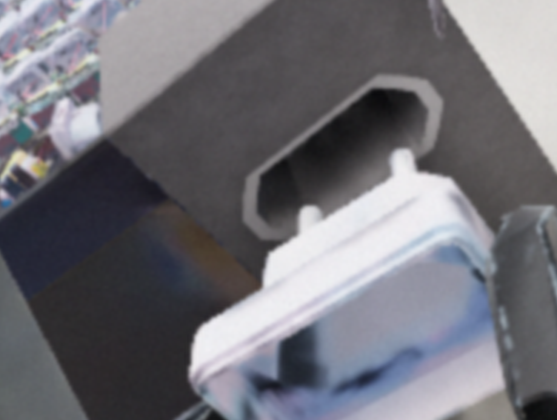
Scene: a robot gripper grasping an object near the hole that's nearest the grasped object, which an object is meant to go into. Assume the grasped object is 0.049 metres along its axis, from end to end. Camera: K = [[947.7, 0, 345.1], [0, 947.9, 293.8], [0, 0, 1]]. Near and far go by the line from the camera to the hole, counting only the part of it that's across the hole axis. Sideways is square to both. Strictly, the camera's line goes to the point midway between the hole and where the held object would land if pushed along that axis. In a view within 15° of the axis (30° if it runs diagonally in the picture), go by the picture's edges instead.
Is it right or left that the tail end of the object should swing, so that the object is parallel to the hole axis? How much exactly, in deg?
Right, 9.9°

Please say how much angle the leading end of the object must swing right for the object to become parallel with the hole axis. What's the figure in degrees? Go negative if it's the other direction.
-9.9

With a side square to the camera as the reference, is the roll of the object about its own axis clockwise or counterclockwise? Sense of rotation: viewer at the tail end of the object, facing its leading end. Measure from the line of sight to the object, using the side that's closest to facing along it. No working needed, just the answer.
Counterclockwise

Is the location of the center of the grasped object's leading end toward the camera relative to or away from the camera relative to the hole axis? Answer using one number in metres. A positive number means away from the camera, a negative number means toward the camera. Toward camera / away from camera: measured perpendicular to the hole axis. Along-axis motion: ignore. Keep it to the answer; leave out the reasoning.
-0.003

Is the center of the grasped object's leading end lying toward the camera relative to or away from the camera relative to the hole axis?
Toward

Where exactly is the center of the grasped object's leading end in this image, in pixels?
(354, 182)

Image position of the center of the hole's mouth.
(341, 162)

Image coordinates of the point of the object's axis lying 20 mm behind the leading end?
(361, 248)

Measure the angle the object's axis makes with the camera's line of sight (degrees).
31.1°

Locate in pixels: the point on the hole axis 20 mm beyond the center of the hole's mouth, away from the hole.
(367, 218)

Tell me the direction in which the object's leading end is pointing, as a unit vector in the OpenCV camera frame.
[-0.05, -0.61, 0.79]

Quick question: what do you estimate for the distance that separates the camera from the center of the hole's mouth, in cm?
17.6 cm

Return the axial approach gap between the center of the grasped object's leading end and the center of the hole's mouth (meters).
0.013 m

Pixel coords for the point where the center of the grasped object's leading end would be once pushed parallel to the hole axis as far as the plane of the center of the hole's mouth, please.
(338, 148)
